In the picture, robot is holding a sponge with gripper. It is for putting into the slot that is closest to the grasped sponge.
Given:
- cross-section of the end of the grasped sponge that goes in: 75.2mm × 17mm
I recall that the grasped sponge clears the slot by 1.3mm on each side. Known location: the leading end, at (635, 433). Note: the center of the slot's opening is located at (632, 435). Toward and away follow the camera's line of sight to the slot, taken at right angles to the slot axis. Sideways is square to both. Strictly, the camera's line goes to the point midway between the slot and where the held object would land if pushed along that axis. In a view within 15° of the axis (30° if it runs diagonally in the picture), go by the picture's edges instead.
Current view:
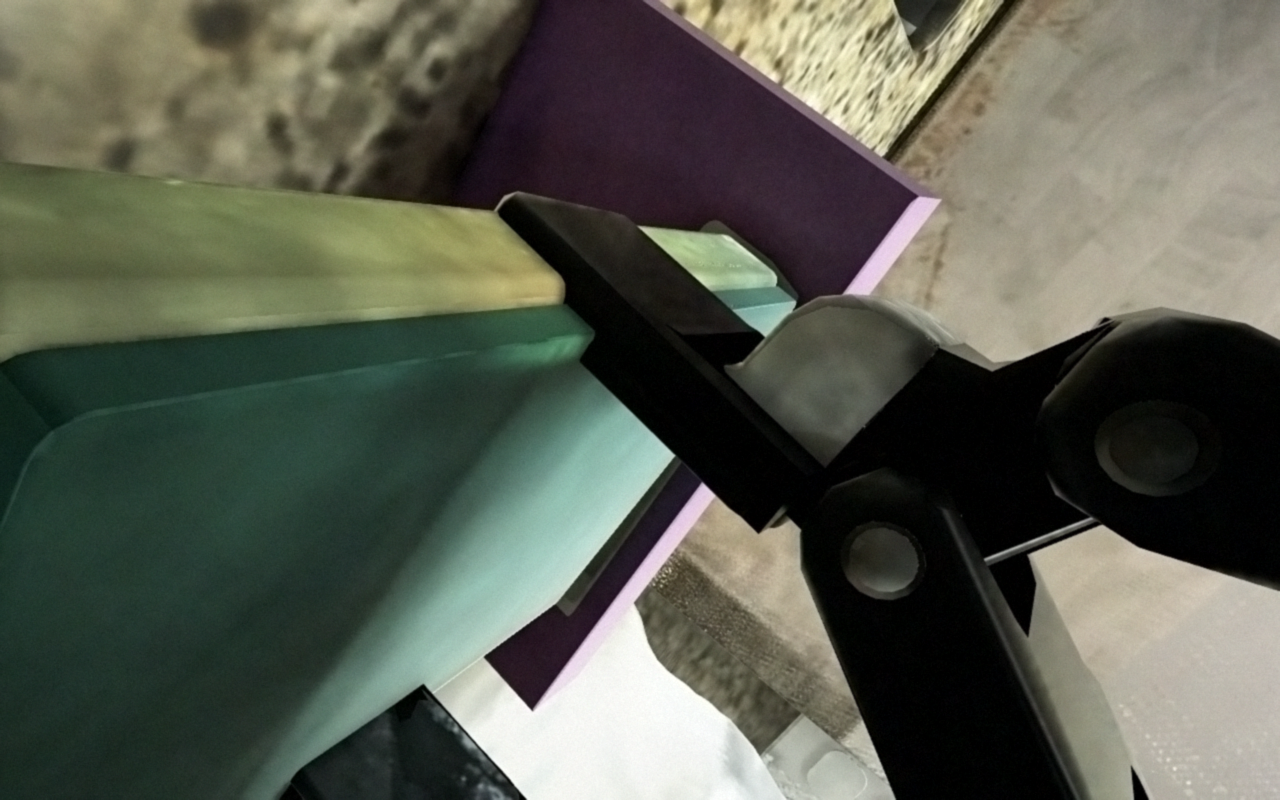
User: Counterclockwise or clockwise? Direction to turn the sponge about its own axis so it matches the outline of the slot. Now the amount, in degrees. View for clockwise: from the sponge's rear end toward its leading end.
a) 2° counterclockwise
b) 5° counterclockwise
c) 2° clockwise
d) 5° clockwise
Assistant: a
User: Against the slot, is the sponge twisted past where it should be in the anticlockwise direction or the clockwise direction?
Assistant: clockwise
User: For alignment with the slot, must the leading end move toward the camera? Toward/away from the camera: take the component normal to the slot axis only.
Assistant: No
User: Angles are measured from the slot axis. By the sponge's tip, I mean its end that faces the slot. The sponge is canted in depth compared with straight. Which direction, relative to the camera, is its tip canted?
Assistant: Away from the camera
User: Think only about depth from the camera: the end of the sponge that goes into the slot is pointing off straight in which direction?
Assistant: Away from the camera
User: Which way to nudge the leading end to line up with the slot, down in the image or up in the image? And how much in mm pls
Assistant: Down, 0.3 mm
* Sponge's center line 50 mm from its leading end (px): (468, 505)
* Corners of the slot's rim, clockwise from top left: (703, 231), (791, 301), (573, 605), (510, 539)
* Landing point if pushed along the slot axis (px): (654, 425)
